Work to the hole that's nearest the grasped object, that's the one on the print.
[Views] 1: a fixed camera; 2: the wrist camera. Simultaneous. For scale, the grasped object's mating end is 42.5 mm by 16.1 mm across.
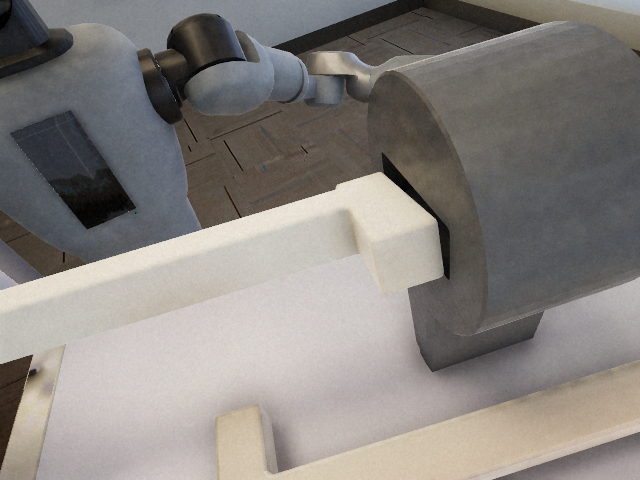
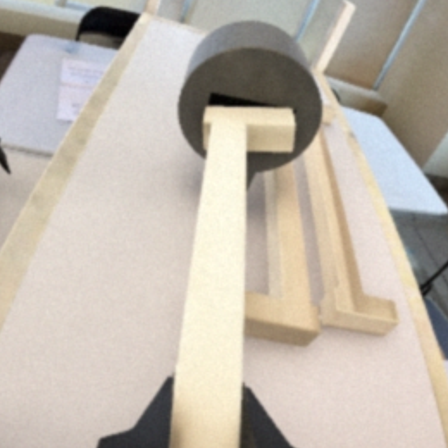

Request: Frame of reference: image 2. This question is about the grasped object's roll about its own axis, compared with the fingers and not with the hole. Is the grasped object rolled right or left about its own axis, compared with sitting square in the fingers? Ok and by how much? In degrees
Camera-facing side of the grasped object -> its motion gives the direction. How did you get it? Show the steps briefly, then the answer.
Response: Across its leading end, its midline runs from (205, 119) to (291, 121)
Square in the fingers, that would run from (206, 113) to (290, 127)
So it's rolled about 10° left
Answer: Left, 10°
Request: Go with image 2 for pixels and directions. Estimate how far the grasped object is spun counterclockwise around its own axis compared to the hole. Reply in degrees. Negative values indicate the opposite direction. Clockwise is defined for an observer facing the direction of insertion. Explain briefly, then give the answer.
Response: Across its leading end, its midline runs from (205, 119) to (291, 121)
Matched to the hole, that would run from (206, 111) to (289, 129)
So it's rolled about 12° counterclockwise
Answer: 12
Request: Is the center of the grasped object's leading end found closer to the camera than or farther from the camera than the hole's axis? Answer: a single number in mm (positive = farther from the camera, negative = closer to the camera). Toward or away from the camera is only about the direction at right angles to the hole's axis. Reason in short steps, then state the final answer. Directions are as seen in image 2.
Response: Image 2: leading end at (248, 120), hole at (250, 115)
Image 1: leading end at (409, 216), hole at (411, 208)
Let g be the gap along the axis, d the offset away from image 2's camera, and s the offset to the right in image 2
s ≈ -0.9 mm
In image 2 it looks 2.4 mm out along the axis: 0.5 g + 0.87 d = 2.4
In image 1 it looks 1.2 mm out along the axis: 0.96 g + 0.11 d - 0.27 s = 1.2
Solving: g = 0.7 mm, d = 2.3 mm
Answer: 2.3
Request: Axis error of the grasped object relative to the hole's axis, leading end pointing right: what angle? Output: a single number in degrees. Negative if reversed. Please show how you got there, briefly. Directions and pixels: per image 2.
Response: Leading end at (248, 120)
50 mm back along its center line: (248, 184)
If it were straight, that would be at (250, 185)
The difference has a component of 2.3 px left
At about 2.54 px/mm, that's 2.3 / 2.54 = 0.9 mm
Its rear end leans asin(0.9 / 50) = 1° that way, so its leading end points right
Answer: 1
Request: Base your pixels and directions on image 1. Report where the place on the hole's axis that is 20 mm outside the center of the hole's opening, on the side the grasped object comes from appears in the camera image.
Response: (342, 230)
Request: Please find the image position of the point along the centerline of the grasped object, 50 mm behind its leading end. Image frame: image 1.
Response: (237, 268)
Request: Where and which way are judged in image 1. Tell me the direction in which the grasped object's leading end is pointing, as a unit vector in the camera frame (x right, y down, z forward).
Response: [0.96, -0.29, 0.03]
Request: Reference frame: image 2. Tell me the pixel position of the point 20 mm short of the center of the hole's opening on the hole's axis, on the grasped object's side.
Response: (251, 137)
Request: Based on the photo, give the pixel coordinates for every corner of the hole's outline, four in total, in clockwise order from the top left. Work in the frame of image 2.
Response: (210, 92), (296, 110), (287, 137), (204, 121)
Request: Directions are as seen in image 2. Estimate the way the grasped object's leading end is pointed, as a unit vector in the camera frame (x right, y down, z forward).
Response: [0.07, -0.55, 0.84]
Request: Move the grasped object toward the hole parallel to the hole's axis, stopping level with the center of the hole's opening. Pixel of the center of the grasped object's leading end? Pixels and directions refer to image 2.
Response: (248, 119)
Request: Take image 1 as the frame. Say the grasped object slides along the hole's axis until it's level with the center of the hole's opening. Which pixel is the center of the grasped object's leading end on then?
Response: (411, 215)
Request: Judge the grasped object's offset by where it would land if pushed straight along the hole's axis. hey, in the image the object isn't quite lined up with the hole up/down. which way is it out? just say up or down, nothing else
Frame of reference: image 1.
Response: down
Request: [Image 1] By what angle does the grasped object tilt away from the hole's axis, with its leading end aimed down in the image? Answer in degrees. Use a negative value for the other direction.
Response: 1
